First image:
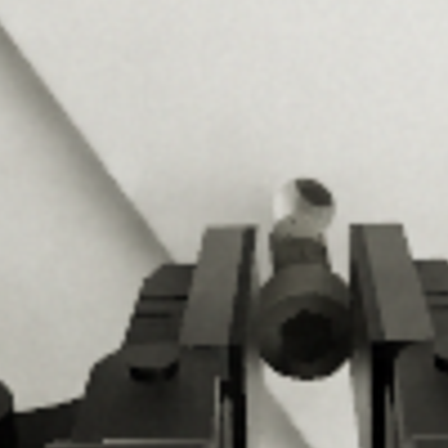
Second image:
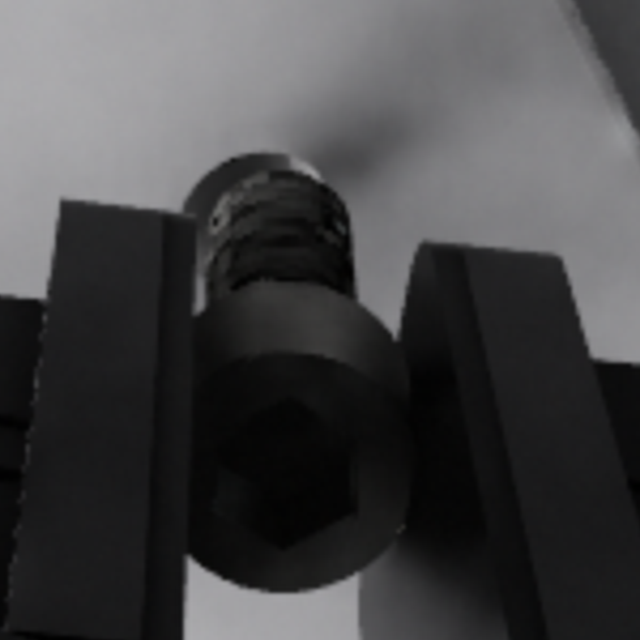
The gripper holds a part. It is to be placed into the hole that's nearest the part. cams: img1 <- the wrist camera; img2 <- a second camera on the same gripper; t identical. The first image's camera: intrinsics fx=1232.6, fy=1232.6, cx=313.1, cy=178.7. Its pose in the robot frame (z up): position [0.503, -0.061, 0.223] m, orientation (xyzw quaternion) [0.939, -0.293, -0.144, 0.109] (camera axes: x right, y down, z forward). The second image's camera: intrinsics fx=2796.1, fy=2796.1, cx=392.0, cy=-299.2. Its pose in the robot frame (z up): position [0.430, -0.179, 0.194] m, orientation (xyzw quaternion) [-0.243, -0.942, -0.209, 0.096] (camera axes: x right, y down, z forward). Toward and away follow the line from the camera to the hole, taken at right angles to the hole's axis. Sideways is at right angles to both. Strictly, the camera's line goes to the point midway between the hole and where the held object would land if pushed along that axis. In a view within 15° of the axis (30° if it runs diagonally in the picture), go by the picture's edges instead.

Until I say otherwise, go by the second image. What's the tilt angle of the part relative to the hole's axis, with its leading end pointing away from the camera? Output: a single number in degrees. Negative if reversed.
13
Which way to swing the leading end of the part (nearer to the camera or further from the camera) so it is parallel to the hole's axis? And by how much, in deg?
13° nearer
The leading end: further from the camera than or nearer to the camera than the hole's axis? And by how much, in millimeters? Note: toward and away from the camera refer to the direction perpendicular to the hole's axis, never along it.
2.6 mm nearer
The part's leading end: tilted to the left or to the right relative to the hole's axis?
Right
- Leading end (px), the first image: (298, 238)
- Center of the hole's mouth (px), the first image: (303, 207)
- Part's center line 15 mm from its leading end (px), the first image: (302, 287)
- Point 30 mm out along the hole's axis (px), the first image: (252, 281)
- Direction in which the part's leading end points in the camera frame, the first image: [-0.05, -0.39, 0.92]
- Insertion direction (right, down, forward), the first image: [0.21, -0.29, 0.93]
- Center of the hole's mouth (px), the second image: (255, 221)
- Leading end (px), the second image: (279, 232)
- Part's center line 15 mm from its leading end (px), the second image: (282, 349)
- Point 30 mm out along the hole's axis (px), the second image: (399, 532)
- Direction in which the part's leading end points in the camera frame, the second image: [-0.05, -0.22, 0.97]
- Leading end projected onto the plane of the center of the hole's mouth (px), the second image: (255, 180)
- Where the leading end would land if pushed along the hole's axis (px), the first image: (307, 225)
